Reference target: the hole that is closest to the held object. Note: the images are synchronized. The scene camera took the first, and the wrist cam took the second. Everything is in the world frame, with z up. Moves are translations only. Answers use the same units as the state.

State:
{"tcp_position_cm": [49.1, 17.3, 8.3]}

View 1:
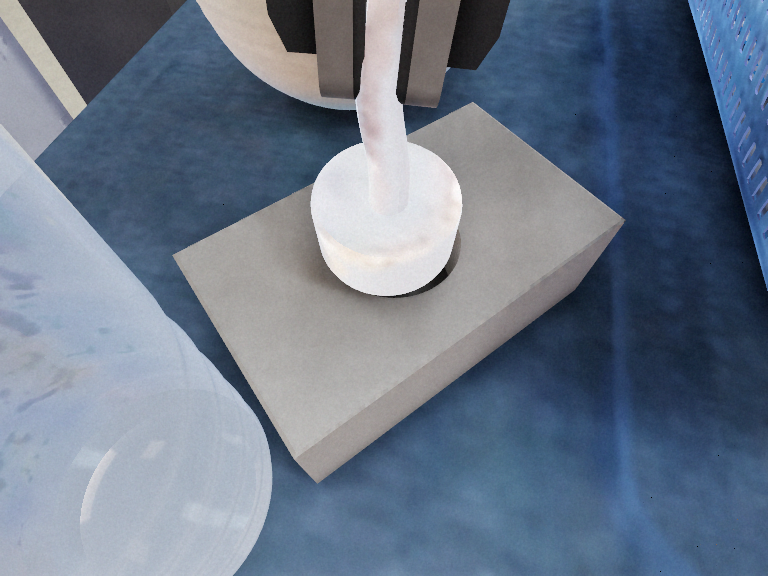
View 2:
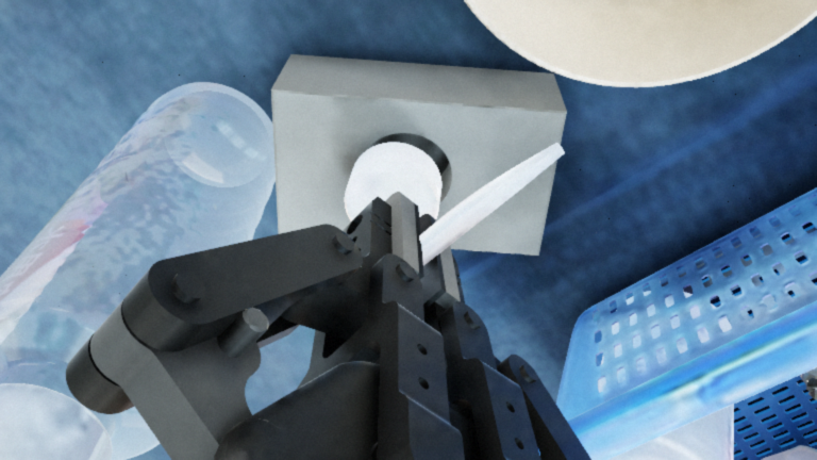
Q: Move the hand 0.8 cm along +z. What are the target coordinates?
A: [49.1, 17.3, 9.1]
